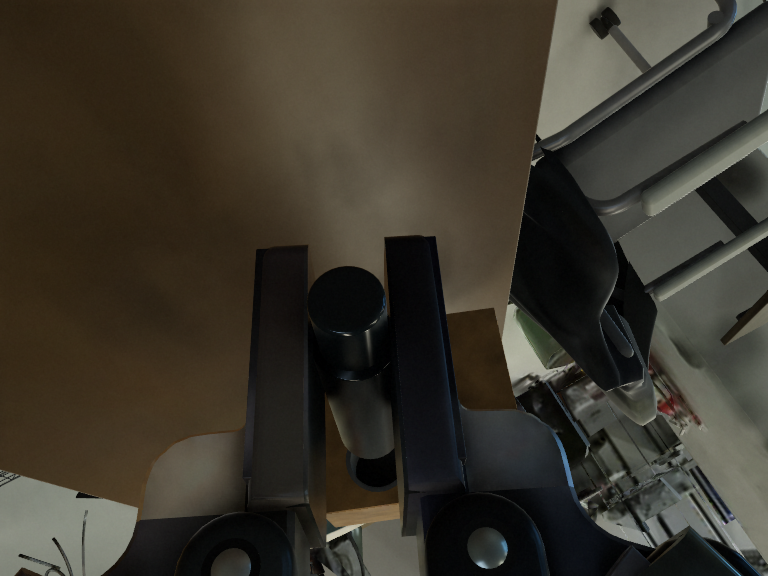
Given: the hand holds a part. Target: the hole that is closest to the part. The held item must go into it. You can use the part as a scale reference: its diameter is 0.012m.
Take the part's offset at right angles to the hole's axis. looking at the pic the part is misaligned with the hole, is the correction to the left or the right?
to the left
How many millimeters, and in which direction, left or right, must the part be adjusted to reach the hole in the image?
1 mm, left
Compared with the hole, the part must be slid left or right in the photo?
Left
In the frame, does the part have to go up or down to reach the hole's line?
It has to go up in the frame.
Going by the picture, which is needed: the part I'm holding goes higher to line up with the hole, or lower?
higher
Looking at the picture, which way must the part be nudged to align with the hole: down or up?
Up
